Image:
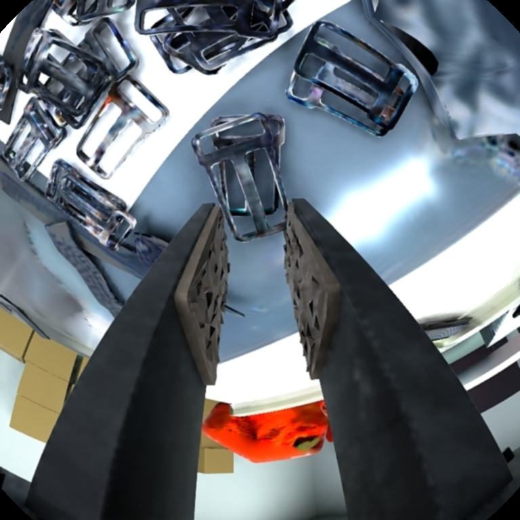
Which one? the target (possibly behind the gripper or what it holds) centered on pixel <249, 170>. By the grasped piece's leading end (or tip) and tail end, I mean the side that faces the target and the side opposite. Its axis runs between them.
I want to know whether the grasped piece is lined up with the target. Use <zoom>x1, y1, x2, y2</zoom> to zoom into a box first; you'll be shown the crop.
<zoom>100, 90, 330, 320</zoom>
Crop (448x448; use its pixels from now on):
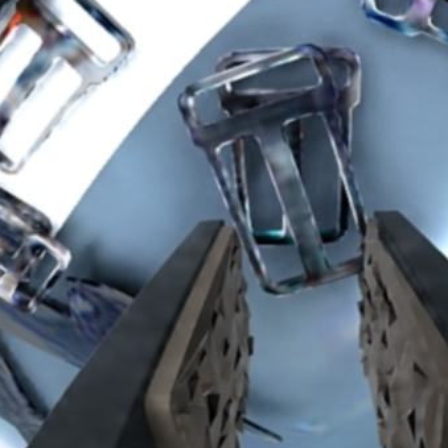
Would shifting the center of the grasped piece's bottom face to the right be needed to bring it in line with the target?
Yes
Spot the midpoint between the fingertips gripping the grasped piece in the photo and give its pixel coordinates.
(303, 290)
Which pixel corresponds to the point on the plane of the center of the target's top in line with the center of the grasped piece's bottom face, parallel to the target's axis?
(286, 157)
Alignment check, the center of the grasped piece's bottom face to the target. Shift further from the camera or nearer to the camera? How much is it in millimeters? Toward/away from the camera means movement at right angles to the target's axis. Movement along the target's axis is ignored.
0 mm
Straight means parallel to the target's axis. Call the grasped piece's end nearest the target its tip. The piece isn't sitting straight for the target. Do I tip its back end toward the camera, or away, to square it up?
Away
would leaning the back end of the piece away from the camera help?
yes
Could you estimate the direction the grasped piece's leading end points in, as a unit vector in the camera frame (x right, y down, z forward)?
[-0.04, -0.49, 0.87]
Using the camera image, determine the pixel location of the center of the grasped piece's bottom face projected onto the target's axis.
(290, 175)
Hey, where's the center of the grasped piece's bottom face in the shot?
(286, 175)
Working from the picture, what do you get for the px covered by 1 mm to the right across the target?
6.2
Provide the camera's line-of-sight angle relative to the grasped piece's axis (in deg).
10°
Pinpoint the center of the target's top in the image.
(291, 156)
